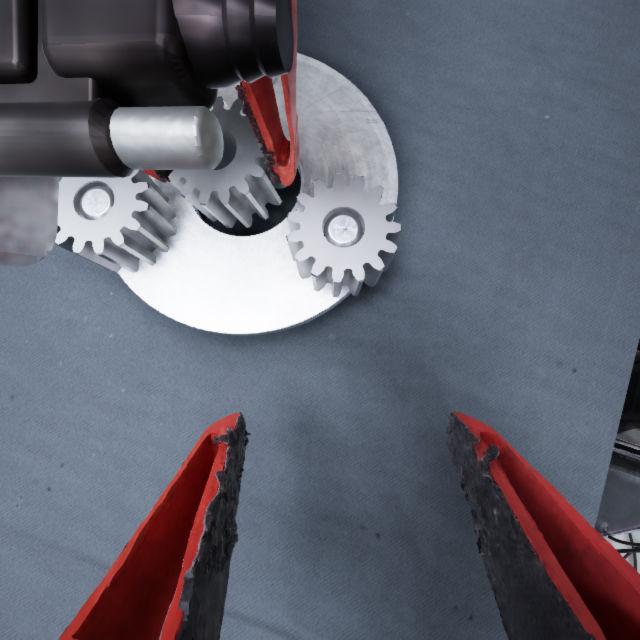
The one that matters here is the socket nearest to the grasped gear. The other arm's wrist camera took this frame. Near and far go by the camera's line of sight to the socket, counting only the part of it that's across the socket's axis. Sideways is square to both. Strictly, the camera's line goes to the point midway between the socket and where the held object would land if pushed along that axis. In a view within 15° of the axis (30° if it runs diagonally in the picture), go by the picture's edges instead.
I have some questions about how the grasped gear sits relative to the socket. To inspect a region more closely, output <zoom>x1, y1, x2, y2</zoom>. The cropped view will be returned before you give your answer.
<zoom>120, 60, 350, 290</zoom>
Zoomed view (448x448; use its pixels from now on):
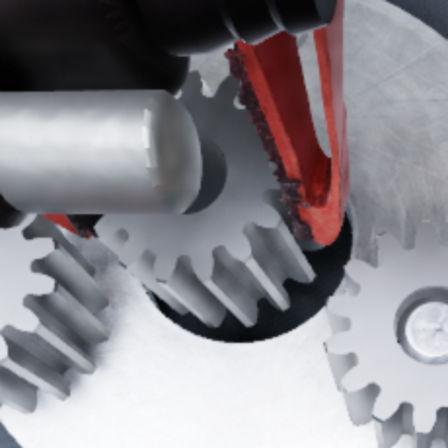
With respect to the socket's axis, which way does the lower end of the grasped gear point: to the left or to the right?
Right
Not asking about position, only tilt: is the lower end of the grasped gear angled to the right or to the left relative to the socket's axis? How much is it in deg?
Right, 7°
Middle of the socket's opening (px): (242, 237)
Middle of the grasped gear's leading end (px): (235, 237)
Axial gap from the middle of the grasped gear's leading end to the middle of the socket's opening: 4 mm
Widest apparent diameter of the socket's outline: 220 px
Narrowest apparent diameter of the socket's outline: 204 px
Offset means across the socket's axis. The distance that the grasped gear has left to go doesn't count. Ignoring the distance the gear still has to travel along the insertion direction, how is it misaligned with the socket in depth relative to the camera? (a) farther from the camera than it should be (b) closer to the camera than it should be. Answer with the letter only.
b
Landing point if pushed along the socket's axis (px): (239, 246)
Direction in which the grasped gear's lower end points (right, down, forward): [0.14, 0.09, 0.99]
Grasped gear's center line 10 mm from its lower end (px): (218, 215)
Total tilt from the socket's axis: 7°
